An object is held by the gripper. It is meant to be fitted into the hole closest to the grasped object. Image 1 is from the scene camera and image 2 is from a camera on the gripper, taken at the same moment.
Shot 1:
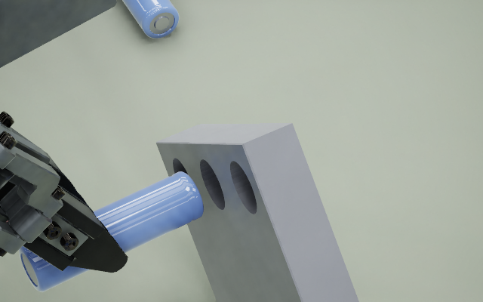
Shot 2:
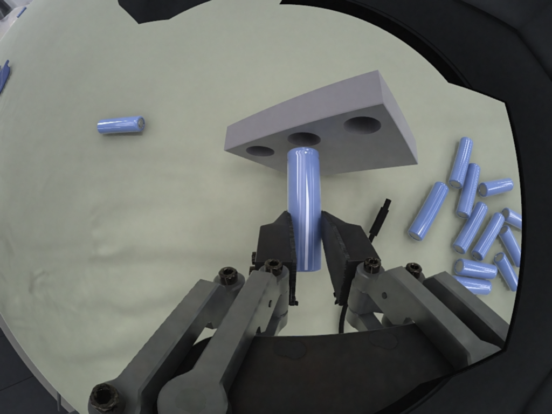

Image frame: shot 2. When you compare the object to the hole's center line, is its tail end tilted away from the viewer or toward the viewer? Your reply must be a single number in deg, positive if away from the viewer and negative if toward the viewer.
-1
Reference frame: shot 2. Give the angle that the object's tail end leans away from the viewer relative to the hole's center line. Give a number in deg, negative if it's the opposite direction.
-1
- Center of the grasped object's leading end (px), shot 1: (192, 193)
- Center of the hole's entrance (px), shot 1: (212, 184)
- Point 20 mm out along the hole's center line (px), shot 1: (162, 206)
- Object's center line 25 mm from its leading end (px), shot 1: (130, 222)
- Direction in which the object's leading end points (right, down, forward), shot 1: [0.85, -0.40, 0.33]
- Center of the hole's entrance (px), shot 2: (304, 139)
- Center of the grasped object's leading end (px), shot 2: (303, 152)
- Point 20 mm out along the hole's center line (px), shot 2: (302, 172)
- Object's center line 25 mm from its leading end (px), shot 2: (304, 195)
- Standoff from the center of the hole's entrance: 7.9 mm
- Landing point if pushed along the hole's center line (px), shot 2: (303, 139)
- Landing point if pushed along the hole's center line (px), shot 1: (212, 184)
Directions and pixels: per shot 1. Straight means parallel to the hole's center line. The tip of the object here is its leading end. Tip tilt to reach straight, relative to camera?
3° toward the camera.
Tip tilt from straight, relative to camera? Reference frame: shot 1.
3° away from the camera.
